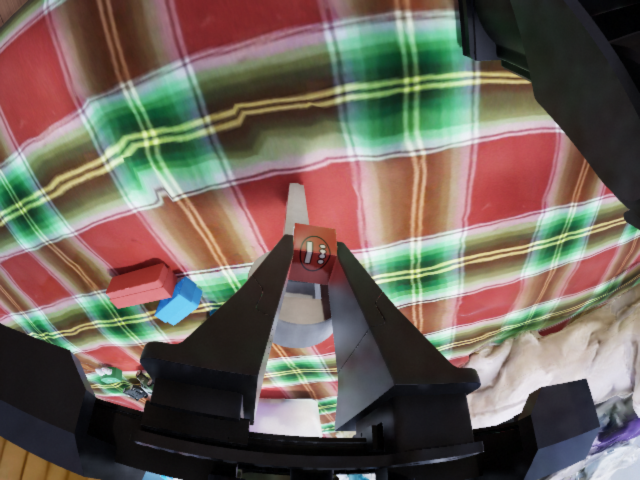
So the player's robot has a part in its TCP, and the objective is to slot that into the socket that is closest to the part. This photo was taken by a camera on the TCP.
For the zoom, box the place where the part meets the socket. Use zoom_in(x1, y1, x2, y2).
zoom_in(270, 220, 370, 320)
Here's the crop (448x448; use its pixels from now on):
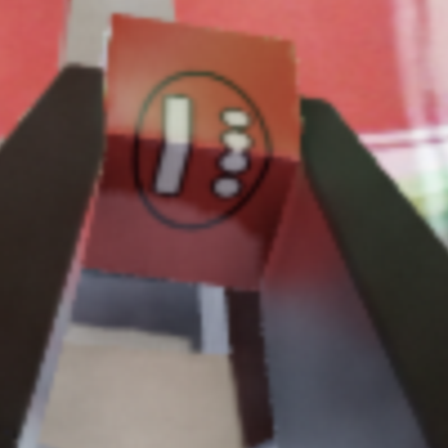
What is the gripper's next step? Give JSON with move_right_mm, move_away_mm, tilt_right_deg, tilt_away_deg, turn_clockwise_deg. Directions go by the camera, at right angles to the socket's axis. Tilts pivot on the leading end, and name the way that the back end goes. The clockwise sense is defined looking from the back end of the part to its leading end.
{"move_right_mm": -2.3, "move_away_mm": -4.1, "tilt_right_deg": 0, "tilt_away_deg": -1, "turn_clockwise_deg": -3}
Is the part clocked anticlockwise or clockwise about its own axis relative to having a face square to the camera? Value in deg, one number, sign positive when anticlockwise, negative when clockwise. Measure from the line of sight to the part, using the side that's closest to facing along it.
9
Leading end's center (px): (169, 217)
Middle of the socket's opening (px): (131, 276)
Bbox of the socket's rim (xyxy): [34, 201, 230, 355]
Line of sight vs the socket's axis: 42°
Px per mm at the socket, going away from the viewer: 7.6
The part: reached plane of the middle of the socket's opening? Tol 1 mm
No
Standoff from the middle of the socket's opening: 5.0 mm
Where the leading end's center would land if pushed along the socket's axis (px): (161, 252)
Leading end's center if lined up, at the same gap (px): (139, 241)
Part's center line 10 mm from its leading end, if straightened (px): (188, 143)
